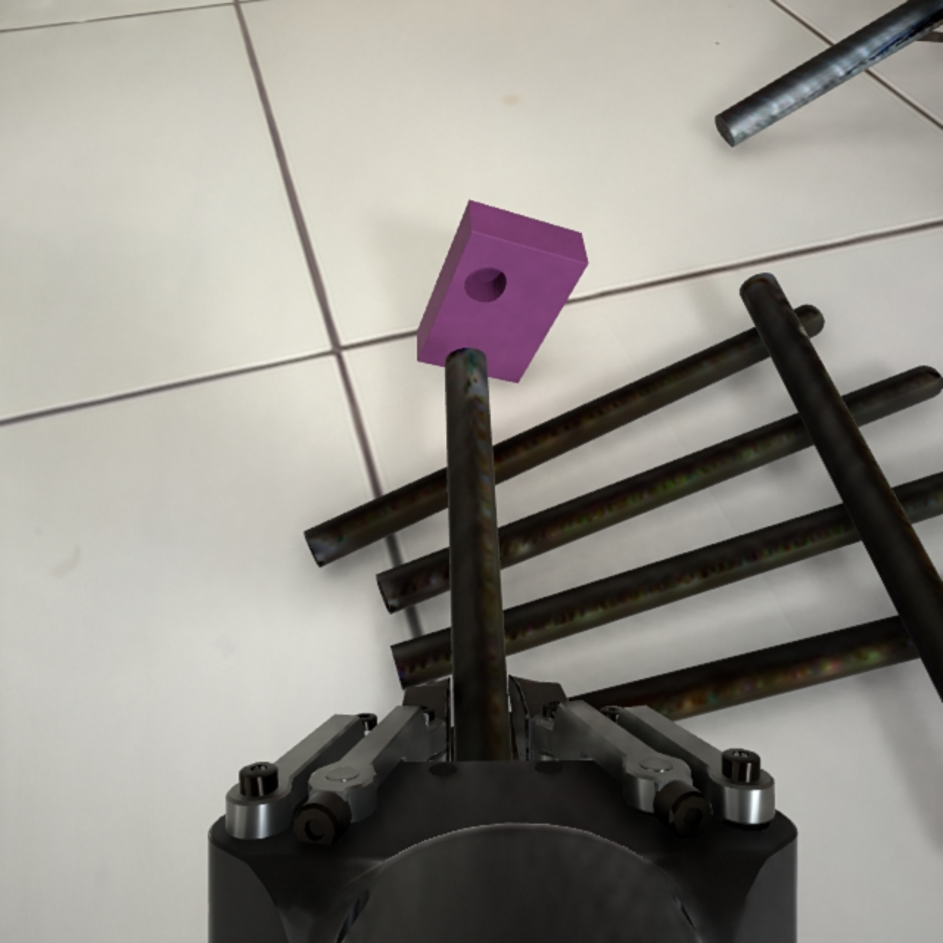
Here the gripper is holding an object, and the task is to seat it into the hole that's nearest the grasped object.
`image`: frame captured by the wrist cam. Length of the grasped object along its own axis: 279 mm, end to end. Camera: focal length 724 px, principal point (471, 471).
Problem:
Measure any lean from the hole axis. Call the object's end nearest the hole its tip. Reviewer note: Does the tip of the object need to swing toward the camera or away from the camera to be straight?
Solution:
The tip needs to swing 3° away from the camera.

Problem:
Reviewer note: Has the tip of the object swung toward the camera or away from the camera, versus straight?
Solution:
The tip has swung 3° toward the camera.

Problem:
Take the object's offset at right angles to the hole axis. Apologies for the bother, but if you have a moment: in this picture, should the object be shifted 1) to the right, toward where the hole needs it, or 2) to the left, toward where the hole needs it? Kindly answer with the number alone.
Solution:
1

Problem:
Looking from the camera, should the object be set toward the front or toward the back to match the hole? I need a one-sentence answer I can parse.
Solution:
It should be set toward the front.

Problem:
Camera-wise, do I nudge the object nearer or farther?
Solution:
nearer
